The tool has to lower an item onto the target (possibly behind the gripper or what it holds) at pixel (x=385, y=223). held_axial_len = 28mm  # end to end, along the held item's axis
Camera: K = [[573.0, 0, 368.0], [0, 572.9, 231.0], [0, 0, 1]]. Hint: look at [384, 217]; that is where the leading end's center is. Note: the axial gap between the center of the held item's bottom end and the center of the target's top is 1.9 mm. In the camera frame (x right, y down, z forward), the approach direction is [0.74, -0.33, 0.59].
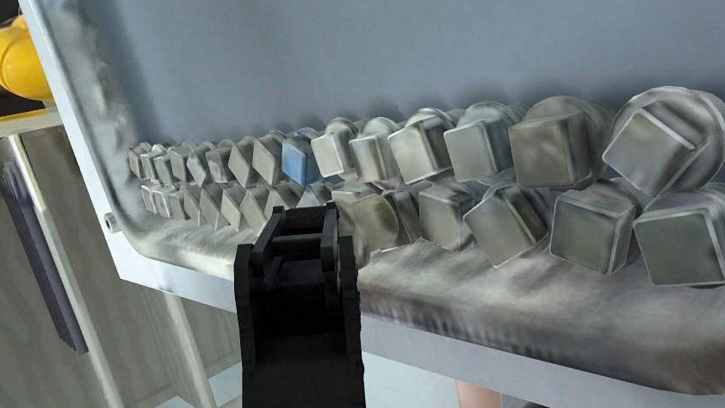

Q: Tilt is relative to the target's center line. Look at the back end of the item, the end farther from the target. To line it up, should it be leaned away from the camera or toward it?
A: Toward it

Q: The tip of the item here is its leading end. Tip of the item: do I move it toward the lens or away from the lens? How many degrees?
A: Away from the lens, 10°

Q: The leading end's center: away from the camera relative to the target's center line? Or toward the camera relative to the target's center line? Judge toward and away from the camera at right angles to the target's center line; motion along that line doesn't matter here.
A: toward

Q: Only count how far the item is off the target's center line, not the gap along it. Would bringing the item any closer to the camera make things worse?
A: Yes

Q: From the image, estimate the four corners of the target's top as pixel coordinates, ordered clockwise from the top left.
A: [359, 203], [391, 191], [412, 245], [379, 253]

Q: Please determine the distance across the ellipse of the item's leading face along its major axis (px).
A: 53 px

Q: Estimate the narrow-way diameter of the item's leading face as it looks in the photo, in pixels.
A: 25 px

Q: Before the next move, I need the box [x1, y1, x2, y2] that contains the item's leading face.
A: [368, 192, 400, 241]

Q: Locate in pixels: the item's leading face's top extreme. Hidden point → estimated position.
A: [373, 193]

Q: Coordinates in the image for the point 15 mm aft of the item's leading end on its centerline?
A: [350, 232]

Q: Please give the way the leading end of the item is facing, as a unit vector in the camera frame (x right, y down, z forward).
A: [0.82, -0.37, 0.44]

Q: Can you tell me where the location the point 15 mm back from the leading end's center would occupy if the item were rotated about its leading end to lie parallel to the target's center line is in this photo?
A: [353, 230]

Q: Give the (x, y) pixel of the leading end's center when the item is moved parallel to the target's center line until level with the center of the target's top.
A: [387, 215]
